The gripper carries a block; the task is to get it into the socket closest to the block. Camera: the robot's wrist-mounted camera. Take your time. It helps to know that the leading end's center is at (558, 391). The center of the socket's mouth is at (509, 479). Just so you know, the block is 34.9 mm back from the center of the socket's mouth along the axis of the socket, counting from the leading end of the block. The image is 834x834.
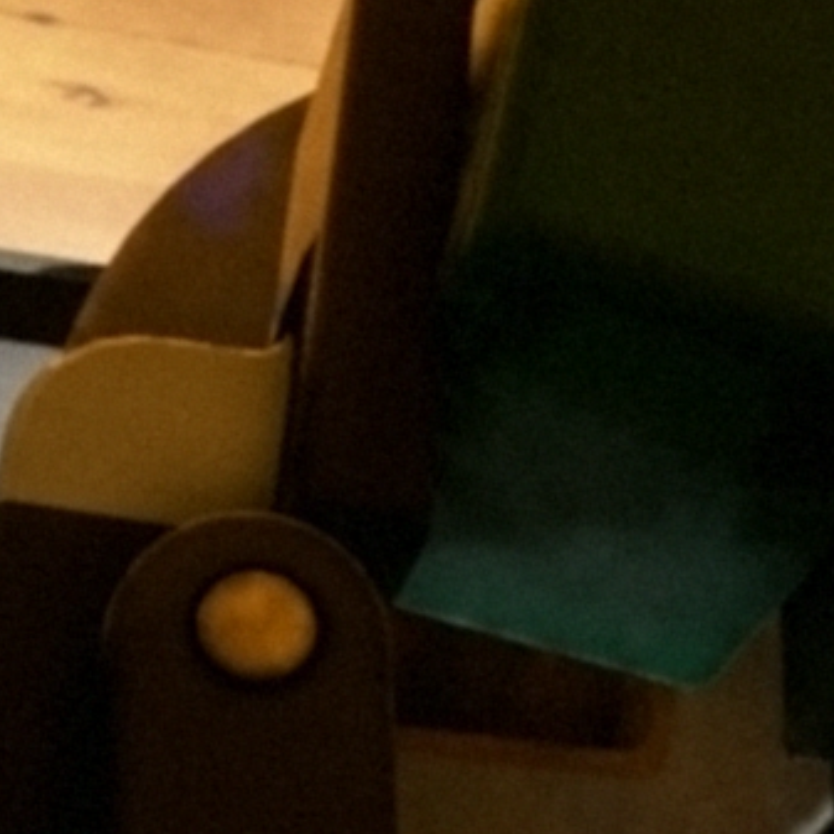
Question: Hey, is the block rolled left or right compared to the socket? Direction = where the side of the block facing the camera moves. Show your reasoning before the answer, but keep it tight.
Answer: Across its leading end, its midline runs from (373, 333) to (735, 446)
Matched to the socket, that would run from (369, 350) to (736, 428)
So it's rolled about 6° left
So: Left
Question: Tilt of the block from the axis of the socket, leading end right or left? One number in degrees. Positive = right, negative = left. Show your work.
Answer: Leading end at (558, 391)
30 mm back along its center line: (727, 105)
If it were straight, that would be at (621, 271)
The difference has a component of 113.1 px right
At about 18.47 px/mm, that's 113.1 / 18.47 = 6.1 mm
Its tail end leans asin(6.1 / 30) = 12° that way, so its leading end points left
So: -12
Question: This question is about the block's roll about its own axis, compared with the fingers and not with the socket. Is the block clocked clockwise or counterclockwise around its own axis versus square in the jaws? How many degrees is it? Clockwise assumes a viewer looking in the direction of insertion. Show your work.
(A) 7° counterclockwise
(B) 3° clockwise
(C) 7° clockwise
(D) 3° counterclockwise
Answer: Across its leading end, its midline runs from (373, 333) to (735, 446)
Square in the fingers, that would run from (369, 353) to (736, 426)
So it's rolled about 7° clockwise
So: C
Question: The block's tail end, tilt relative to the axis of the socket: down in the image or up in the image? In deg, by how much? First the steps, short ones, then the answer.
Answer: Leading end at (558, 391)
30 mm back along its center line: (727, 105)
If it were straight, that would be at (621, 271)
The difference has a component of 187.3 px up in the image
At about 17.82 px/mm, that's 187.3 / 17.82 = 10.5 mm
Its tail end leans asin(10.5 / 30) = 20° that way, so its leading end points down in the image
So: Up, 20°
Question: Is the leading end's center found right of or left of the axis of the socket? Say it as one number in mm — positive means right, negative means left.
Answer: 0.3
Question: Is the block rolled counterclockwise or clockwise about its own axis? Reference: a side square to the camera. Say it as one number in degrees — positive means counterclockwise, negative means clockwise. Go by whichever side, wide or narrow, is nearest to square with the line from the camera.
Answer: 16
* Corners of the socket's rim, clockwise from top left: (372, 215), (703, 265), (651, 754), (295, 713)
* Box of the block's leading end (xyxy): [305, 118, 759, 704]
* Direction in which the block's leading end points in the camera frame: [-0.36, 0.55, 0.75]
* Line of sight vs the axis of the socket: 11°
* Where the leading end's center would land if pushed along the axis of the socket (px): (512, 477)
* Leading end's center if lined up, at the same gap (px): (554, 393)
